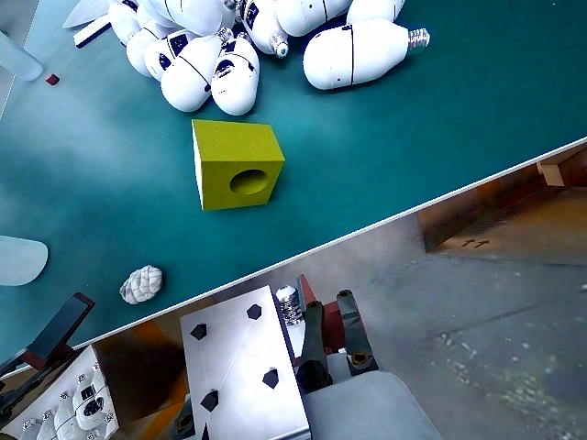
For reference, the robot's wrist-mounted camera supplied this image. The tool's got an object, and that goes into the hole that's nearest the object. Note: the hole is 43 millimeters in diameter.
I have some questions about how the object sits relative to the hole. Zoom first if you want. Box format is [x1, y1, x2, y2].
[150, 110, 430, 390]
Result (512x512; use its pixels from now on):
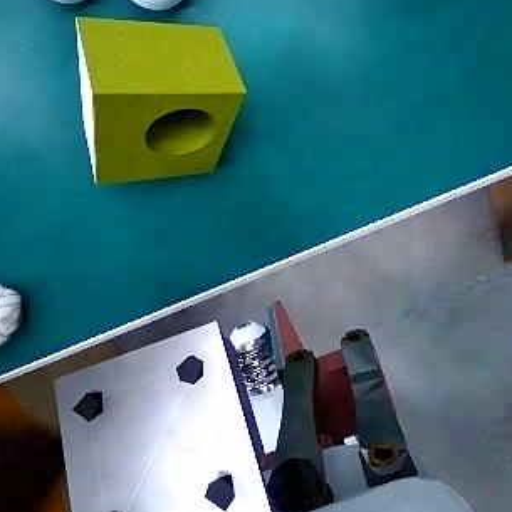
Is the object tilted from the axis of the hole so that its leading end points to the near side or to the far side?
near side
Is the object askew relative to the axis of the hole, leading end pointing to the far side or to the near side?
near side
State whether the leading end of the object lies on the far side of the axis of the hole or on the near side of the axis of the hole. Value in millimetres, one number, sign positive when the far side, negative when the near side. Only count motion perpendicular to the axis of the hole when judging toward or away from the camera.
-2.3
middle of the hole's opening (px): (182, 133)
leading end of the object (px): (243, 325)
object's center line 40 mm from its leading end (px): (271, 406)
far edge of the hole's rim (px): (188, 152)
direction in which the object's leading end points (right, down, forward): [-0.33, -0.94, 0.01]
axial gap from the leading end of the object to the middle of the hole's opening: 115.9 mm
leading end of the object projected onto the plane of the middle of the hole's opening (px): (181, 131)
